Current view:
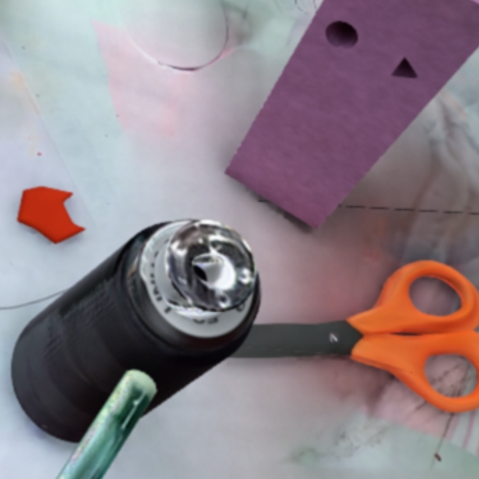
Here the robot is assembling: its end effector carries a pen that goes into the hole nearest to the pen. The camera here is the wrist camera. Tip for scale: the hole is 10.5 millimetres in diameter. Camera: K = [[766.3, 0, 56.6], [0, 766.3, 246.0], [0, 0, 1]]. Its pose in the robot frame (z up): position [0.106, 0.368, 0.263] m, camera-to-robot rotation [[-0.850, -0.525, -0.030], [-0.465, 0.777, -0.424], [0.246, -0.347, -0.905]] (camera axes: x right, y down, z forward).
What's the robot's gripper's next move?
Shift the pen 6 mm to the left and 2 mm further from the camera. Then push it straight in.
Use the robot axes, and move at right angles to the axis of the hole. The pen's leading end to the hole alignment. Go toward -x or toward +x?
+x
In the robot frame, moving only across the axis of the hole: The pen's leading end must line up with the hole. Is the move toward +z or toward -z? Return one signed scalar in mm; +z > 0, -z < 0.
-3
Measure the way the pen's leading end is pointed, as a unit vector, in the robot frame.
[-0.11, -0.99, -0.02]
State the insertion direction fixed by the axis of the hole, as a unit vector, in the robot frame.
[-0.11, -0.99, 0.00]
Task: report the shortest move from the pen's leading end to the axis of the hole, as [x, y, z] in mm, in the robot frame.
[5.5, -0.6, -2.6]
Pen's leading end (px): (142, 378)
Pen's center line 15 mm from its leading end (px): (110, 428)
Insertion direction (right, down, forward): [0.55, -0.72, 0.43]
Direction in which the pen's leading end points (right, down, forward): [0.55, -0.71, 0.45]
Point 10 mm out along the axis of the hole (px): (329, 54)
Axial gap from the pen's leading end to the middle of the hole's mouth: 137 mm
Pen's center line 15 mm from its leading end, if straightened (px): (110, 429)
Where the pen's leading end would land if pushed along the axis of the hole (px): (360, 40)
